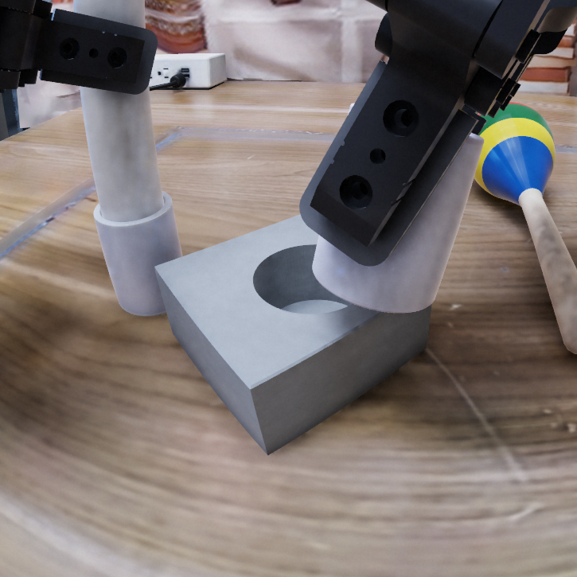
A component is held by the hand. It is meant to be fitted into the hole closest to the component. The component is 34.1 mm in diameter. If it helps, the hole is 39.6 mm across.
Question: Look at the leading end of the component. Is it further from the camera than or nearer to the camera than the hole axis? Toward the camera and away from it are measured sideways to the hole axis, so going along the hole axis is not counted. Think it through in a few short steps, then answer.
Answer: Leading end at [374, 279], hole at [312, 275]
Gap along the axis ≈ 15.6 mm
Pushed straight in, it lands at [372, 323]
Its miss has a component of 48.2 px nearer to the camera
Scale that way ≈ 1.99 px/mm
Offset = 48.2 / 1.99 = 24.2 mm
Final answer: Nearer

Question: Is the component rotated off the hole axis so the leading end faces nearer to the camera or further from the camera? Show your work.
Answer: Leading end at [374, 279]
10 mm back along its center line: [383, 246]
If it were straight, that would be at [375, 248]
The difference has a component of 3.2 px further from the camera
At about 2.06 px/mm, that's 3.2 / 2.06 = 1.6 mm
Its tail end leans asin(1.6 / 10) = 9° that way, so its leading end points nearer to the camera
Final answer: Nearer

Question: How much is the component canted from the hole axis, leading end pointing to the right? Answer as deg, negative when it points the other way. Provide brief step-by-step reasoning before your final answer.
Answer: Leading end at [374, 279]
10 mm back along its center line: [383, 246]
If it were straight, that would be at [375, 248]
The difference has a component of 9.0 px to the right
At about 3.87 px/mm, that's 9.0 / 3.87 = 2.3 mm
Its tail end leans asin(2.3 / 10) = 13° that way, so its leading end points to the left
Final answer: -13

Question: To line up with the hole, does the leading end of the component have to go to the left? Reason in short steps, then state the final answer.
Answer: Leading end at [374, 279], hole at [312, 275]
Gap along the axis ≈ 15.6 mm
Pushed straight in, it lands at [372, 323]
Its miss has a component of 59.3 px to the right
Scale that way ≈ 3.25 px/mm
Offset = 59.3 / 3.25 = 18.2 mm
Final answer: Yes
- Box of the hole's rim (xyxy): [252, 244, 372, 313]
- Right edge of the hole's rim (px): [372, 274]
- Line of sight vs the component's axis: 65°
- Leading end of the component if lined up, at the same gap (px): [310, 235]
